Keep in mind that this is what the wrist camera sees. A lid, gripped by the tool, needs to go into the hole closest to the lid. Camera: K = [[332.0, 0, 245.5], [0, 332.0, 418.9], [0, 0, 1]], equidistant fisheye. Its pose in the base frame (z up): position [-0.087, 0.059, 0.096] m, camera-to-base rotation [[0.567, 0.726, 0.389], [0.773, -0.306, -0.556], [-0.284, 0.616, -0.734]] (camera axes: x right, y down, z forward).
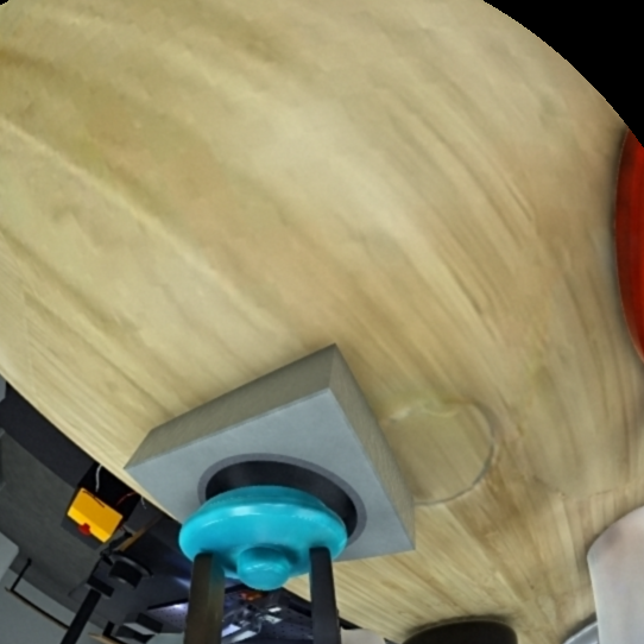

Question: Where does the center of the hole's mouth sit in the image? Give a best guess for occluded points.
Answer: (278,514)

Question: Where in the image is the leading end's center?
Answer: (262,524)

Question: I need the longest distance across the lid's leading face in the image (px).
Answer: 134 px

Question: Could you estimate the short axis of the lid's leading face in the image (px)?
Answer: 68 px

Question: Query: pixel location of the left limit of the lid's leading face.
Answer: (194,519)

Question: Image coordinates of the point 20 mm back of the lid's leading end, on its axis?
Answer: (262,575)

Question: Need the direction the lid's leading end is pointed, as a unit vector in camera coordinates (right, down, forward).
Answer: [0.02, -0.66, 0.75]

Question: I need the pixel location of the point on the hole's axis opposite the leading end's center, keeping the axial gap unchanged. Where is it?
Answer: (274,529)

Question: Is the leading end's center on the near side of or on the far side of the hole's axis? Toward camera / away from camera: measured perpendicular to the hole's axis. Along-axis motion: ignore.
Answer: near side

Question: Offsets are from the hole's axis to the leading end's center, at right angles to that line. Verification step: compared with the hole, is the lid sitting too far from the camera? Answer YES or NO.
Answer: NO

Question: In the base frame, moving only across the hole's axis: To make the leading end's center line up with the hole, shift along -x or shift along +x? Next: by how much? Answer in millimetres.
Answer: +x, 4 mm

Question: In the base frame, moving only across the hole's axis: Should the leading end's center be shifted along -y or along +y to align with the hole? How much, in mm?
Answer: +y, 2 mm

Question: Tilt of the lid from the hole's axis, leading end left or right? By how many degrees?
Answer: left, 16°

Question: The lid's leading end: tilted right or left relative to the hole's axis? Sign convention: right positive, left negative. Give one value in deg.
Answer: -16

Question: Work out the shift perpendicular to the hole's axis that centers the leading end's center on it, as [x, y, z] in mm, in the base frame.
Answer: [4.4, 2.4, 0.0]

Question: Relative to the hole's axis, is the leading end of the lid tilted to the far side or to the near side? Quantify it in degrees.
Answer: 0°

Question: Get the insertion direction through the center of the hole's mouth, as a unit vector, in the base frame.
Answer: [0.00, 0.00, -1.00]

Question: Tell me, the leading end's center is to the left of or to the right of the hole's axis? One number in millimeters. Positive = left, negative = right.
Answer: 5

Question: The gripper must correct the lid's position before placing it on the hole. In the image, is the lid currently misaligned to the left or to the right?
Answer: To the left
